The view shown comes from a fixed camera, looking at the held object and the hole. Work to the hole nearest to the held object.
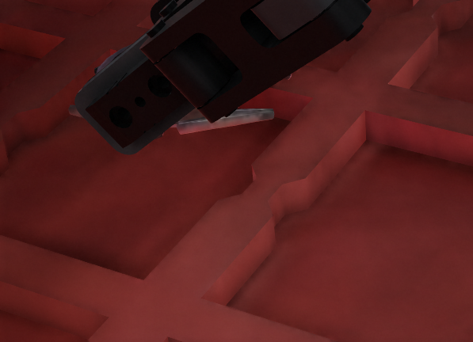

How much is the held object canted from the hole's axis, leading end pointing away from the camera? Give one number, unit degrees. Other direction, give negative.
-4
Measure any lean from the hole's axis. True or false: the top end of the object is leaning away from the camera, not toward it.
True
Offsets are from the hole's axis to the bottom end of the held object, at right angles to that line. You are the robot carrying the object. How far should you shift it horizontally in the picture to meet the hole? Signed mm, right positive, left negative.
-18.1 mm
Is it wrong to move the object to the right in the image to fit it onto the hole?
Yes
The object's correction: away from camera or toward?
Toward the camera.
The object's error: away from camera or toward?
Away from the camera.
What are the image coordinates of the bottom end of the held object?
(182, 99)
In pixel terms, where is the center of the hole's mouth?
(124, 151)
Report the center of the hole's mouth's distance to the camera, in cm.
41.7 cm
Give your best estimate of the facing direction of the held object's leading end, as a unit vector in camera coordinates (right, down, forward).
[0.09, 0.85, 0.52]
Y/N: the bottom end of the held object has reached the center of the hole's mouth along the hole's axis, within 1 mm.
no
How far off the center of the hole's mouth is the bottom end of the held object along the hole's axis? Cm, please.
1.38 cm
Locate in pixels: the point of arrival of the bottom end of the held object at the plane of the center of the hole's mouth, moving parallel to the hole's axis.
(187, 140)
